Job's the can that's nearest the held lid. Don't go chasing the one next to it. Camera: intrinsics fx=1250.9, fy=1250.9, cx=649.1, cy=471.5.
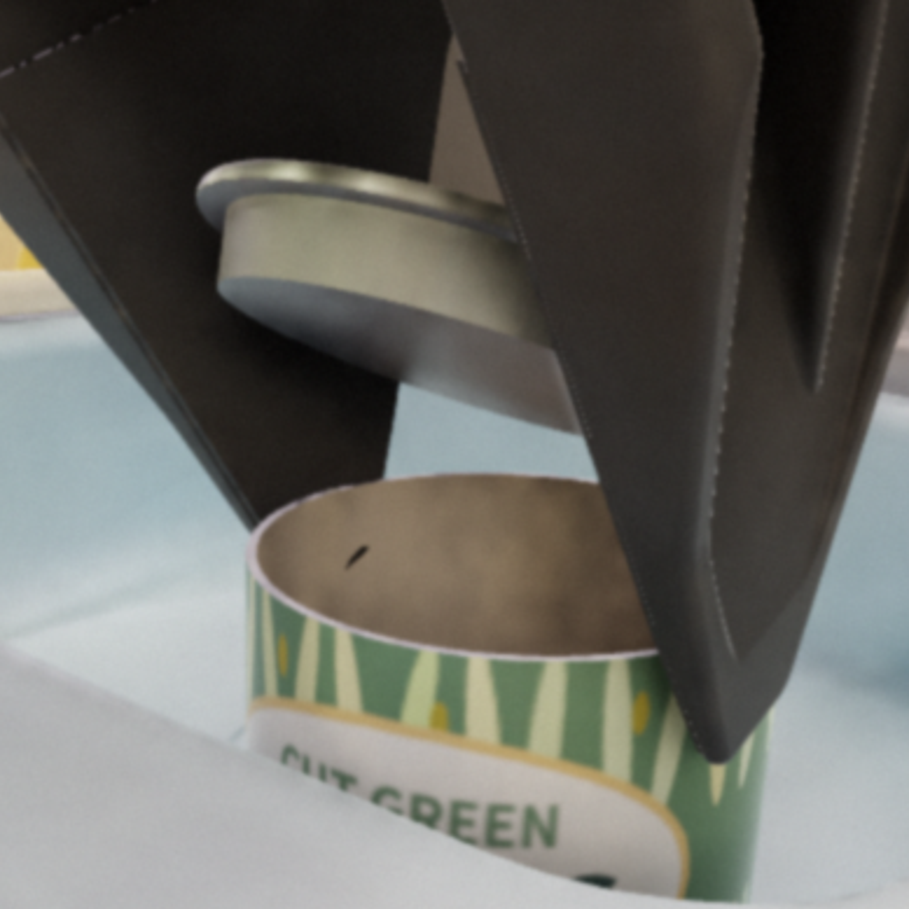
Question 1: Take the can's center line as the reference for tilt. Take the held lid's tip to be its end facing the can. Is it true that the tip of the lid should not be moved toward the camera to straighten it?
Yes

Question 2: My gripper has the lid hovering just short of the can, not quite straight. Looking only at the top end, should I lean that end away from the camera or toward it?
Toward the camera.

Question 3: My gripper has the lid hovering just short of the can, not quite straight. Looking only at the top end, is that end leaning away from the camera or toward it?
Away from the camera.

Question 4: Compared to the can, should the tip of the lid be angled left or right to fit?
Right.

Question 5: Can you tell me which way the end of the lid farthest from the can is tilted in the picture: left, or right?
Right

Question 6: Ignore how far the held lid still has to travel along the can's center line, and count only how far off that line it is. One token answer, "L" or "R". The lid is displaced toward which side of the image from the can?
L

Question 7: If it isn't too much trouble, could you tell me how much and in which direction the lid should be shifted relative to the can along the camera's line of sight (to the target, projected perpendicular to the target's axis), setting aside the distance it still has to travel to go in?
5.3 mm away from the camera
